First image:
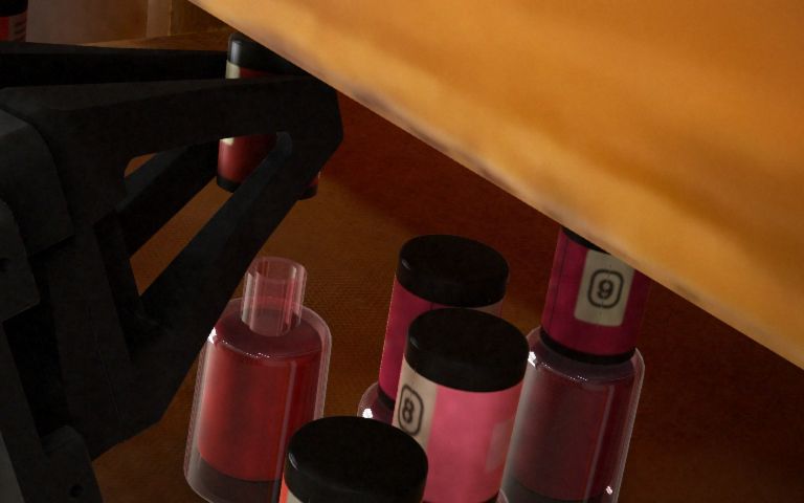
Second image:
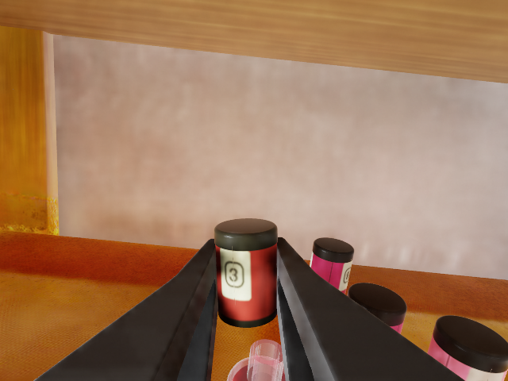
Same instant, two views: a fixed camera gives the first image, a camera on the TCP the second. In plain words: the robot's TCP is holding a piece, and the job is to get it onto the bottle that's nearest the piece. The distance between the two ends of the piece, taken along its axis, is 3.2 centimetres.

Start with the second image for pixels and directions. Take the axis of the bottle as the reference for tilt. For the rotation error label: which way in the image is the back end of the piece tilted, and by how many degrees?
Left, 8°

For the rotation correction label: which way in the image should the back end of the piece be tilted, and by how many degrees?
Right, 8°

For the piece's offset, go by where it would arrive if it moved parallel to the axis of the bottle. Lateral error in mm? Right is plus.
-9.2 mm

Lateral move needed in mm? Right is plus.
9.2 mm

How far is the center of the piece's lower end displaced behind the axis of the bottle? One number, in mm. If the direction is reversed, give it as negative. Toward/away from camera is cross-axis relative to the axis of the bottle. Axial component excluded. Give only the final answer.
0.5

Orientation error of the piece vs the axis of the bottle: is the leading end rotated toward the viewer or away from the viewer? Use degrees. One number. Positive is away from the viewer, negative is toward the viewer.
-4

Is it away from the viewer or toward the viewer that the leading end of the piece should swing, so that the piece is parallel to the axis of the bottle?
away
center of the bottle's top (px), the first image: (276, 270)
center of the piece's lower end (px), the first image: (266, 186)
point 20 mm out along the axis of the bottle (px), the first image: (288, 184)
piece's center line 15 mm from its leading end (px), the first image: (274, 117)
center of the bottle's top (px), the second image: (267, 351)
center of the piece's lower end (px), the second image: (247, 310)
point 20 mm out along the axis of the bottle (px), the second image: (274, 303)
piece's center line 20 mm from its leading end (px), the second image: (246, 257)
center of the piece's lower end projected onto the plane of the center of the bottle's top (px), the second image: (243, 346)
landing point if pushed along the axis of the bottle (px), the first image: (258, 251)
